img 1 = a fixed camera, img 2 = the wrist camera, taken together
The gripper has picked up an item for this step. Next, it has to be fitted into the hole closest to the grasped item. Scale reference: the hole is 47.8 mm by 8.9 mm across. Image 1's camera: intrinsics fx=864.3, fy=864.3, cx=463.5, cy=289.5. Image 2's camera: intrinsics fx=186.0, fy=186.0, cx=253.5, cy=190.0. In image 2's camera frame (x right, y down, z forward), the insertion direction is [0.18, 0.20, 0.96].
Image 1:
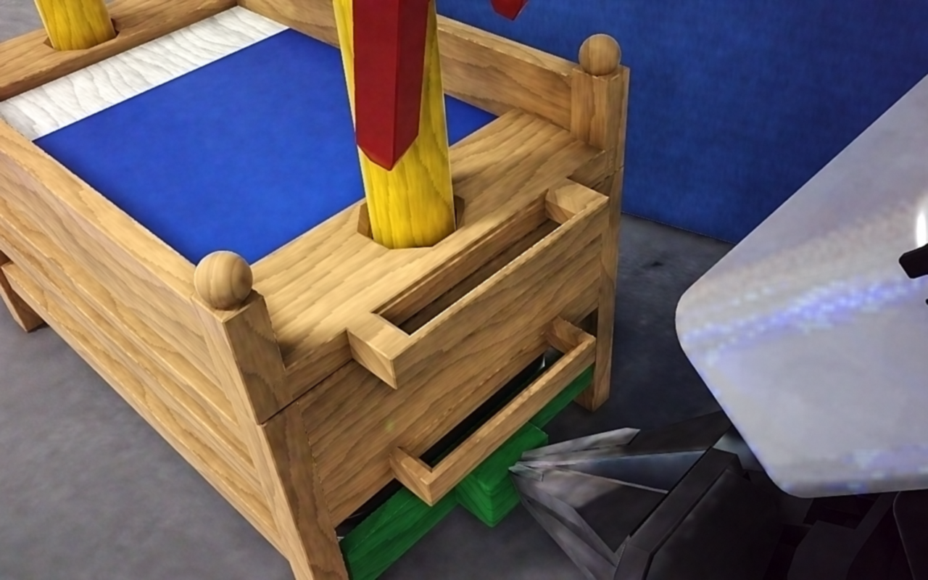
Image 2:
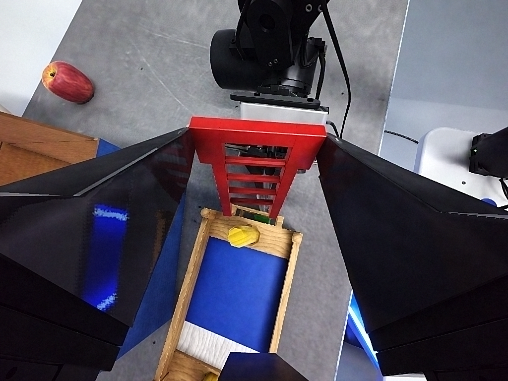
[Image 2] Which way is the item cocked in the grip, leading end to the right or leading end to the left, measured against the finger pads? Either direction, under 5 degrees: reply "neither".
neither
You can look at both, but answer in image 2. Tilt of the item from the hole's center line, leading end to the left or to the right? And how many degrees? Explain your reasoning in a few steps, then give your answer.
Leading end at (250, 215)
50 mm back along its center line: (252, 187)
If it were straight, that would be at (234, 210)
The difference has a component of 16.7 px to the right
At about 1.5 px/mm, that's 16.7 / 1.5 = 11.1 mm
Its back end leans asin(11.1 / 50) = 13° that way, so its leading end points to the left
Answer: 13 degrees left
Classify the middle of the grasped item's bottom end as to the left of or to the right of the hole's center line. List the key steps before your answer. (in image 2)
Leading end at (250, 215), hole at (254, 216)
Gap along the axis ≈ 38.5 mm
Pushed straight in, it lands at (257, 218)
Its miss has a component of 2.5 px to the right
Scale that way ≈ 0.9 px/mm
Offset = 2.5 / 0.9 = 2.8 mm
Answer: right
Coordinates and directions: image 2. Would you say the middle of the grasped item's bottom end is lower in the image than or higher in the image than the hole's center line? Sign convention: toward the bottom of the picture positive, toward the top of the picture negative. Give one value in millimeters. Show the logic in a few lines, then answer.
Leading end at (250, 215), hole at (254, 216)
Gap along the axis ≈ 38.5 mm
Pushed straight in, it lands at (257, 218)
Its miss has a component of 2.2 px toward the bottom of the picture
Scale that way ≈ 0.92 px/mm
Offset = 2.2 / 0.92 = 2.4 mm
Answer: 2.4
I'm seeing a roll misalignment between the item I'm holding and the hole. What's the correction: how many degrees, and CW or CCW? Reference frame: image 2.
14° CW
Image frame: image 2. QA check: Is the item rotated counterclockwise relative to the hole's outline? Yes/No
Yes
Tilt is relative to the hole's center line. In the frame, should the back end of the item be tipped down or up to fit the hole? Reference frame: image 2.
down
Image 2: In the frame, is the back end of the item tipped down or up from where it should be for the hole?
up
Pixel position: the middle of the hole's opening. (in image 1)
(484, 255)
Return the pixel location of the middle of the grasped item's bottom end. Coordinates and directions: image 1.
(451, 80)
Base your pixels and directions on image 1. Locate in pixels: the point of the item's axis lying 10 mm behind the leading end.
(456, 35)
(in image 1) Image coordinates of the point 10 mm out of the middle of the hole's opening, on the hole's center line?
(481, 214)
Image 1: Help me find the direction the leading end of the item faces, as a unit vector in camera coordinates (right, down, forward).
[-0.10, 0.48, 0.87]
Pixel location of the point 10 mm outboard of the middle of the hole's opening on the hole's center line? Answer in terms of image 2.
(252, 215)
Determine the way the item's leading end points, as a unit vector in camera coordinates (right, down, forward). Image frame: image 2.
[-0.05, 0.50, 0.87]
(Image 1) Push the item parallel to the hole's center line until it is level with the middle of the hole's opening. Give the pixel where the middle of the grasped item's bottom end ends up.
(466, 260)
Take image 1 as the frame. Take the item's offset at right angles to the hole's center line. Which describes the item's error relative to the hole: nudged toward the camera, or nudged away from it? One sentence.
It's nudged toward the camera.
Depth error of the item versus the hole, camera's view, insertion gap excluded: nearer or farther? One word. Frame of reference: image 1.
nearer
